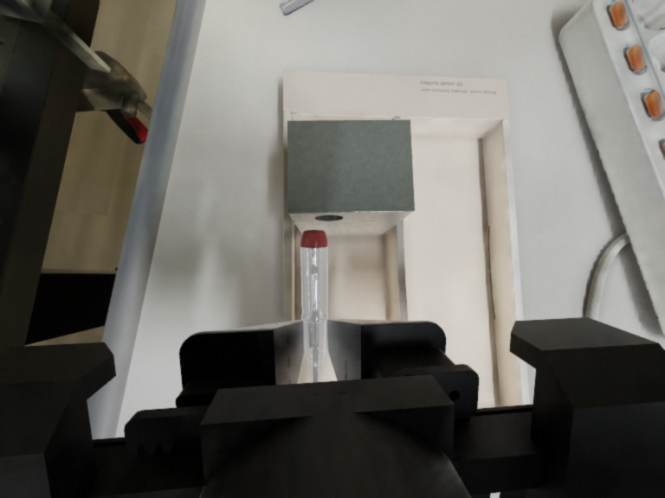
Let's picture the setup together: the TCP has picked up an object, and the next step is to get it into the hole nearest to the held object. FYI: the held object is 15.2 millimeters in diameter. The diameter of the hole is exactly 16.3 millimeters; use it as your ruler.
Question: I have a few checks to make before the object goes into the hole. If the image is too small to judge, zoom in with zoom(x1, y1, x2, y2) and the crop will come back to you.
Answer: zoom(240, 180, 380, 320)
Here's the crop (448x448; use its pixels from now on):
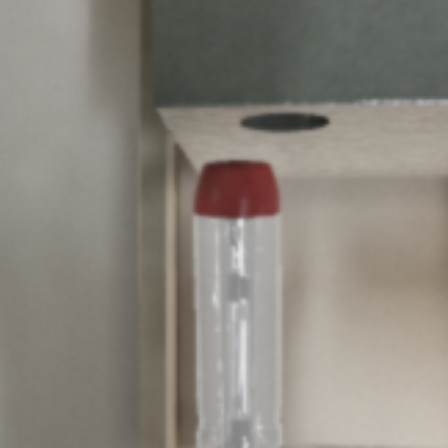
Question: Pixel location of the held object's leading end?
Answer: x=236, y=162
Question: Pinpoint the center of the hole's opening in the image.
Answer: x=284, y=122
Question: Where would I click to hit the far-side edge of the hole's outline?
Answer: x=283, y=131
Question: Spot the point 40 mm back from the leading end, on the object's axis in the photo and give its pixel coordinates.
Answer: x=239, y=386
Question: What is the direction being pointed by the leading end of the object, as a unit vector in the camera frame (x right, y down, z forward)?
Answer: [0.00, -0.99, -0.14]
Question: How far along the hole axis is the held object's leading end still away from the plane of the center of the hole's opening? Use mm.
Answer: 8.0 mm
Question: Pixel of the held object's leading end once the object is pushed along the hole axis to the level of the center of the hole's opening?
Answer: x=236, y=116
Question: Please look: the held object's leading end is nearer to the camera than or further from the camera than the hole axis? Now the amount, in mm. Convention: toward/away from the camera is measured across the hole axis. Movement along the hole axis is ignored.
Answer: Can't tell exactly from this view: somewhere between 14.0 mm nearer and 4.0 mm nearer. A closer look or another angle would help.
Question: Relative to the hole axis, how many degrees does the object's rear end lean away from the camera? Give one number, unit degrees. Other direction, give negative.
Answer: 13
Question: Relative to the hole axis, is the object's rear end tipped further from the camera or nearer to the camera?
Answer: Further
